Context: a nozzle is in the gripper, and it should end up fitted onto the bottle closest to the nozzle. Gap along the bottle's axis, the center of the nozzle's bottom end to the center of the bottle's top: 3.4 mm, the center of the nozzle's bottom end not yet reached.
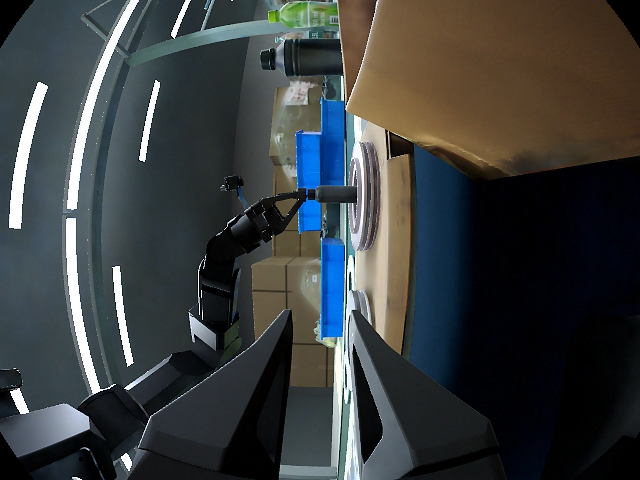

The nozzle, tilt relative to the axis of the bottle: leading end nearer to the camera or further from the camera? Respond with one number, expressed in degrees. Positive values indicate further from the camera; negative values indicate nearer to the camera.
5.7
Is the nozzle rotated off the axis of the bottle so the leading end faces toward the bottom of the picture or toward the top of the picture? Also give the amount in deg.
down, 1.8 degrees
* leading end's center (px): (306, 195)
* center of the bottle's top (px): (307, 194)
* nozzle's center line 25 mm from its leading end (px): (292, 194)
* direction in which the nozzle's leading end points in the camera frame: [1.00, 0.02, 0.09]
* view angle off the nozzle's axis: 88.0 degrees
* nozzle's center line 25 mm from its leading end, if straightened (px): (292, 195)
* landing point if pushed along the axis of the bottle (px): (308, 195)
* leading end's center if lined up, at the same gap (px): (305, 194)
